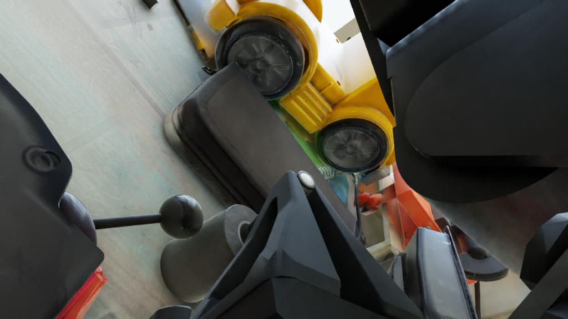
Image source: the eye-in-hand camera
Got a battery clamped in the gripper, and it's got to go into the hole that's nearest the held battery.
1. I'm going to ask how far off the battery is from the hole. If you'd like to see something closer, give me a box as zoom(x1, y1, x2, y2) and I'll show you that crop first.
zoom(200, 200, 300, 300)
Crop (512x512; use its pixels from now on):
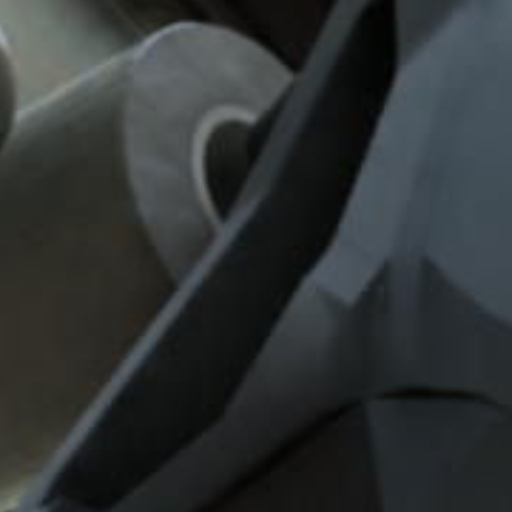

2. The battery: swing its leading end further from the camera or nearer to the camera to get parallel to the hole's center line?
Nearer

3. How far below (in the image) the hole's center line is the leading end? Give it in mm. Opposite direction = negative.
-0.6

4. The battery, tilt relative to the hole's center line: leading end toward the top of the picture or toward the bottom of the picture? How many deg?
Down, 14 deg

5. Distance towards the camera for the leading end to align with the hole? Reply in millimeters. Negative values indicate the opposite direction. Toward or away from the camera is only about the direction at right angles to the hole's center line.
3.7

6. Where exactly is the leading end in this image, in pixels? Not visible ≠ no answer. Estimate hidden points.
[280, 169]

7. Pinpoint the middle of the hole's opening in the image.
[255, 189]

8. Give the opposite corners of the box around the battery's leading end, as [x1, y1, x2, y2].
[237, 126, 323, 213]

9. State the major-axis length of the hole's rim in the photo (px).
151 px

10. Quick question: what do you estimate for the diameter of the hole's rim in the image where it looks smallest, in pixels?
87 px

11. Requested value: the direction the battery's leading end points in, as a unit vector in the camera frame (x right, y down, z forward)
[-0.57, 0.64, 0.51]

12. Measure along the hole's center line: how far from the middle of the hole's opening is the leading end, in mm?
1.1 mm

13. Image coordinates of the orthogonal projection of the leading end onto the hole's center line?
[264, 184]

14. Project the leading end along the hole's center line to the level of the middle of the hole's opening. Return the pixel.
[271, 173]
